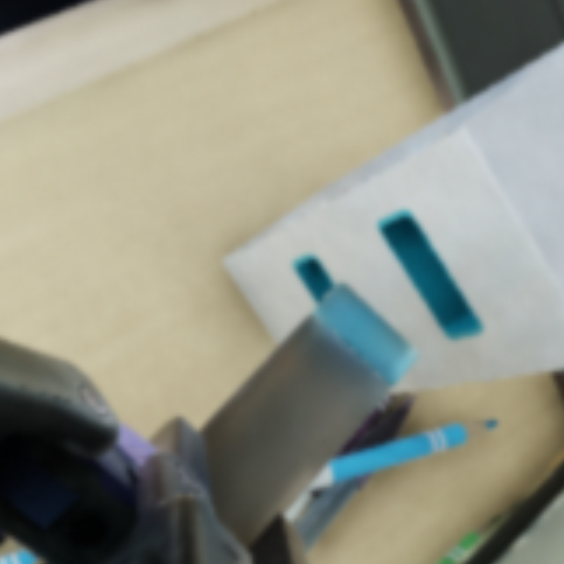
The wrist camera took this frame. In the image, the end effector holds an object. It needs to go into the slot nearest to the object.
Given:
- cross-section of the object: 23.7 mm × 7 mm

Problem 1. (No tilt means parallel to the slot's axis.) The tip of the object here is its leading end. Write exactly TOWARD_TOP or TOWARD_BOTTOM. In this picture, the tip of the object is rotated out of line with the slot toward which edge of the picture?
TOWARD_TOP

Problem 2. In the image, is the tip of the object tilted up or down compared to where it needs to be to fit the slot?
up

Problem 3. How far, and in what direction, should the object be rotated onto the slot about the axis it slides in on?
13 degrees clockwise

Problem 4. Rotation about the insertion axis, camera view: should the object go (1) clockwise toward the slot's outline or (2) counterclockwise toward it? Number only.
1

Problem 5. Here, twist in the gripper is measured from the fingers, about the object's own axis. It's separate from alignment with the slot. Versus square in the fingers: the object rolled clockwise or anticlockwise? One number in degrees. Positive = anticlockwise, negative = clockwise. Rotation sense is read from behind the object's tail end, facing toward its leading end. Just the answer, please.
12
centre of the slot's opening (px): (429,276)
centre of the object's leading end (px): (377,320)
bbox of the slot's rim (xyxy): [378, 213, 481, 335]
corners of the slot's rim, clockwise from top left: (378,227), (410,213), (481,327), (447,335)
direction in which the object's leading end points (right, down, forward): [0.64, -0.68, 0.37]
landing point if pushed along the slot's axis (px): (429,278)
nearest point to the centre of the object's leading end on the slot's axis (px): (377,318)
